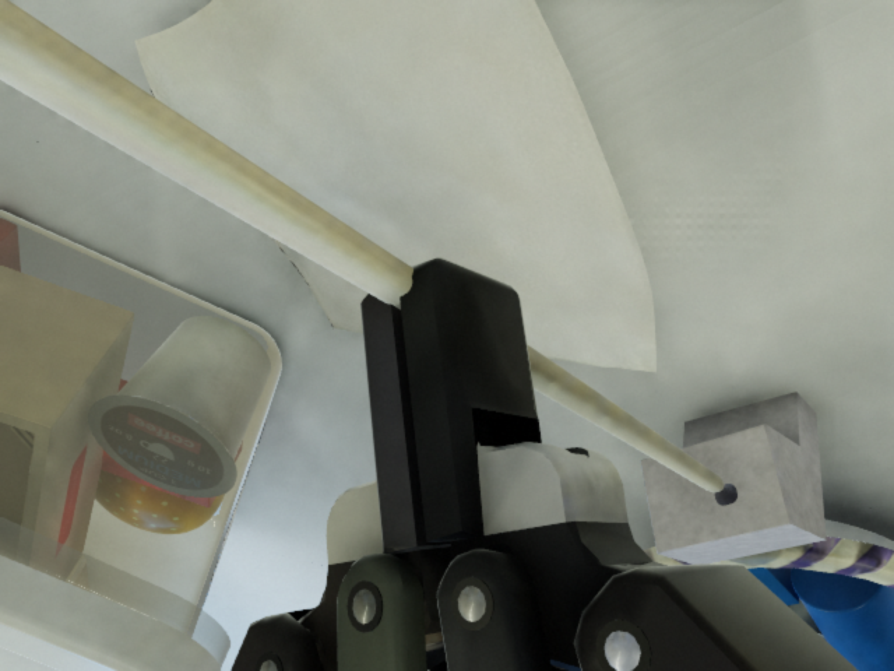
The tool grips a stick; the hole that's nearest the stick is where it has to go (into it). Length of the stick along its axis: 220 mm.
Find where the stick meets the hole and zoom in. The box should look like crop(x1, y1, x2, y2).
crop(650, 420, 790, 560)
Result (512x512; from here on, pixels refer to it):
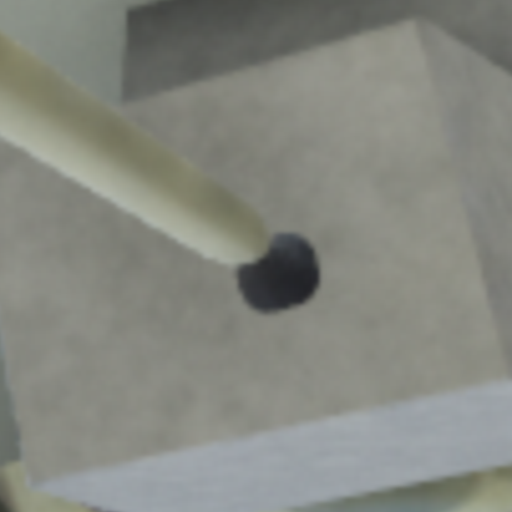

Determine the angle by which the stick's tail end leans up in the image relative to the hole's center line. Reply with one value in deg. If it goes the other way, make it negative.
3

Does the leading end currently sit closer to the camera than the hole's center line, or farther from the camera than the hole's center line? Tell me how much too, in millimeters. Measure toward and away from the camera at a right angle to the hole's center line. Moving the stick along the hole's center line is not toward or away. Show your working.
Leading end at (247, 242), hole at (277, 272)
Gap along the axis ≈ 11.9 mm
Pushed straight in, it lands at (320, 275)
Its miss has a component of 40.4 px closer to the camera
Scale that way ≈ 14.18 px/mm
Offset = 40.4 / 14.18 = 2.8 mm
So: closer, 2.8 mm
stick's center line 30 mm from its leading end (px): (53, 120)
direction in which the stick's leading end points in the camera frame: [0.62, 0.37, 0.70]
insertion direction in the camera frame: [0.65, 0.32, 0.68]
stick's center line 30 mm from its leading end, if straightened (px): (32, 142)
